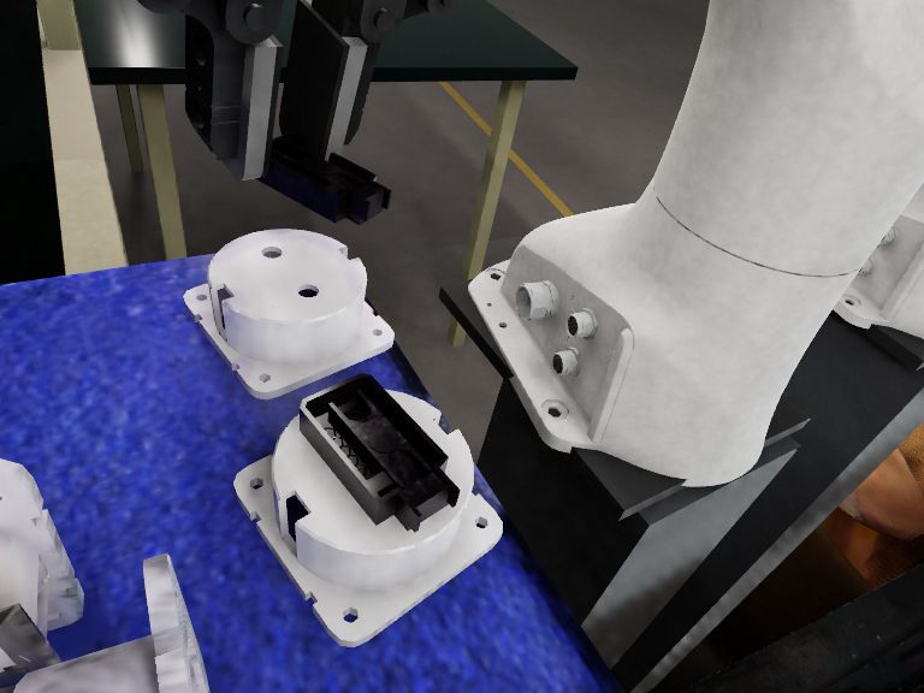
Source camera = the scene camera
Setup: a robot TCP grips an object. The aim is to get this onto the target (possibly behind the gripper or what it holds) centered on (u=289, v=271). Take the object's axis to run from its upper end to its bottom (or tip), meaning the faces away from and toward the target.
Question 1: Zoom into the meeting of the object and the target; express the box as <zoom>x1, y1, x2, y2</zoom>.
<zoom>160, 40, 540, 420</zoom>
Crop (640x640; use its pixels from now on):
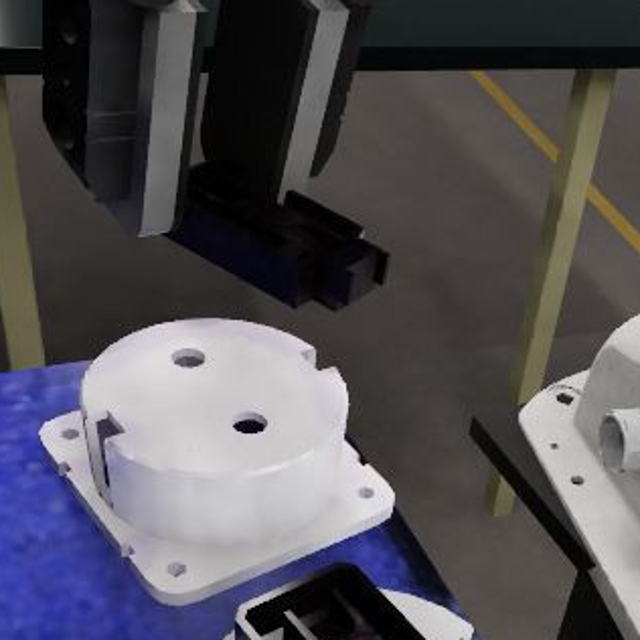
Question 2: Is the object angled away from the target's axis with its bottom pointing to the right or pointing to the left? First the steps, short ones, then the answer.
Bottom at (267, 255)
10 mm back along its center line: (273, 197)
If it were straight, that would be at (268, 196)
The difference has a component of 5.3 px to the right
At about 6.75 px/mm, that's 5.3 / 6.75 = 0.8 mm
Its upper end leans asin(0.8 / 10) = 5° that way, so its bottom points to the left
=> left
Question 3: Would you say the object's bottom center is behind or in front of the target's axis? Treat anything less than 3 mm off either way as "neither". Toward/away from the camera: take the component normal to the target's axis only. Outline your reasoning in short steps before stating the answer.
Bottom at (267, 255), target at (218, 389)
Gap along the axis ≈ 18.0 mm
Pushed straight on, it lands at (264, 349)
Its miss has a component of 41.8 px away from the viewer
Scale that way ≈ 3.6 px/mm
Offset = 41.8 / 3.6 = 11.6 mm
=> behind
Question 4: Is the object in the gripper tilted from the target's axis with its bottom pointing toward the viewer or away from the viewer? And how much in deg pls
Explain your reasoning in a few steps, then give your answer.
If it were straight, the object would be seen about 60° from end-on
It's seen about 60° from end-on
Its upper end leans 60 - 60 = 0°
=> 0°
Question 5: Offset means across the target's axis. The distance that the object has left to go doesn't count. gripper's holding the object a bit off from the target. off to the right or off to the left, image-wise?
to the right
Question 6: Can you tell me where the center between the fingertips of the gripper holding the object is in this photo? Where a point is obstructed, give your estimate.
(193, 155)
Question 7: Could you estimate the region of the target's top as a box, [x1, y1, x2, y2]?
[79, 317, 349, 474]
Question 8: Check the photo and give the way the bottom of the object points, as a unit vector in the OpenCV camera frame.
[-0.25, 0.72, 0.65]
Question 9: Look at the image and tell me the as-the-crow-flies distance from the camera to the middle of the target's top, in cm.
17.9 cm
